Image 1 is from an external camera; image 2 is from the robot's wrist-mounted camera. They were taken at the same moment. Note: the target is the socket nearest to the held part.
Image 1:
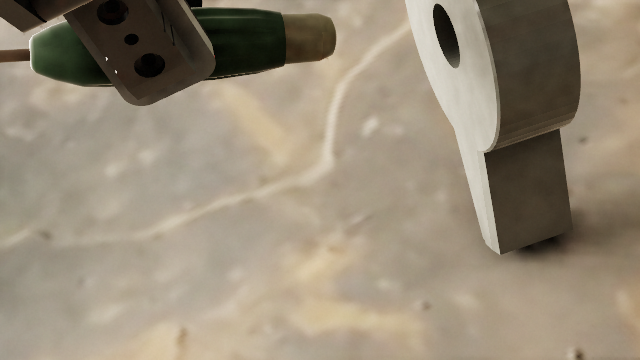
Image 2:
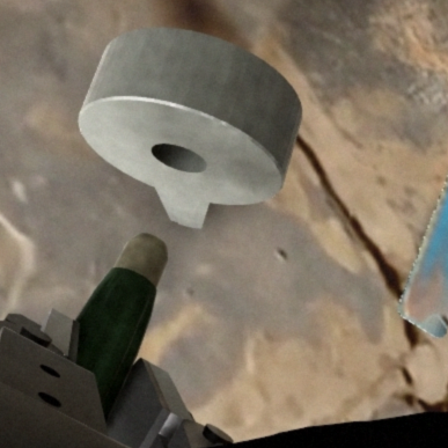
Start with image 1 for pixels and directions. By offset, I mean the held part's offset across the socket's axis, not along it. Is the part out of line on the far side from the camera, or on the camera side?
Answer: On the camera side, 4.8 mm.

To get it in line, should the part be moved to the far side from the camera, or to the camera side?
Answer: To the far side from the camera, 4.8 mm.

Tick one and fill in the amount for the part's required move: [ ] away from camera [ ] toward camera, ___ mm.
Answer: Away from camera, 4.8 mm

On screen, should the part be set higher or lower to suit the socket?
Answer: lower

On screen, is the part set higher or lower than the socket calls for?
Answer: higher

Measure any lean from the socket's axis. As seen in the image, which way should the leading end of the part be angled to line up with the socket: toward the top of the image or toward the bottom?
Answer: top

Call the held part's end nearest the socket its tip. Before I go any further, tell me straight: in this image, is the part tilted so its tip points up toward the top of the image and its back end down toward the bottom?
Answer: No

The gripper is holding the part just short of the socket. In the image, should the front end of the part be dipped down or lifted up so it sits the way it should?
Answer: up
